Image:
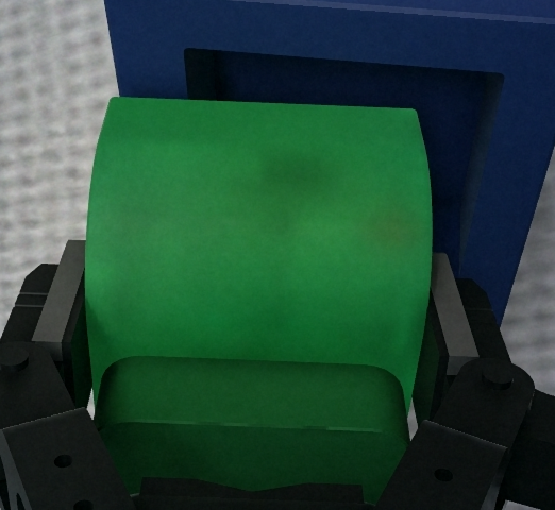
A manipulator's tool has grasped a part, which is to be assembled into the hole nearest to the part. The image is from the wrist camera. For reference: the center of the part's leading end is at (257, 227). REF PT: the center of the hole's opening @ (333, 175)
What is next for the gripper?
Swing the part's back end 7° to the left and 13° further from the camera, pivoting on its leading end. Twist it 2° anticlockwise, as seen from its back end. Move the part 14.7 mm to the right and 6.5 mm nearer to the camera. Then push it straight in.
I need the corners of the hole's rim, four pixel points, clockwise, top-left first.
(183, 47), (505, 73), (458, 280), (202, 252)
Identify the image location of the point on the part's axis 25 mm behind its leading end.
(255, 301)
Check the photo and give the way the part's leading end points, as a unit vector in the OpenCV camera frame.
[0.02, -0.61, 0.79]
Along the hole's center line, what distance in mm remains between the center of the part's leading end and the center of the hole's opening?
13.6 mm
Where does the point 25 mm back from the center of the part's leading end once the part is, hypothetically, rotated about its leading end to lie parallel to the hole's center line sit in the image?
(237, 317)
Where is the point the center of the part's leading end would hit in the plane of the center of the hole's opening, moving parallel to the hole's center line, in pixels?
(266, 183)
